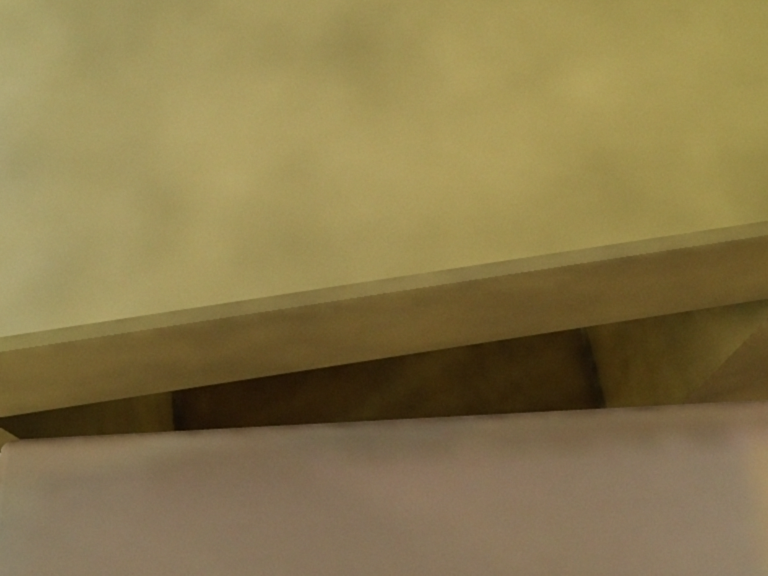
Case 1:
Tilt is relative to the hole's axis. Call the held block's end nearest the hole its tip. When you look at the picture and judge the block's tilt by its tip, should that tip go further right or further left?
The tip should go further left.
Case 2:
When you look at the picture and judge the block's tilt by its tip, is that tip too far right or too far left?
The tip is too far right.
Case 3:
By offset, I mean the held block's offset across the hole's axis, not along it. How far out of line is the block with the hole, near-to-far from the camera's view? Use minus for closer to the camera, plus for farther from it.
-1.7 mm
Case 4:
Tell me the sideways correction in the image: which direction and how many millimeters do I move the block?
Right, 1.0 mm
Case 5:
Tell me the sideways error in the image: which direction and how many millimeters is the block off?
Left, 1.0 mm
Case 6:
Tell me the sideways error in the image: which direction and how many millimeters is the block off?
Left, 1.0 mm
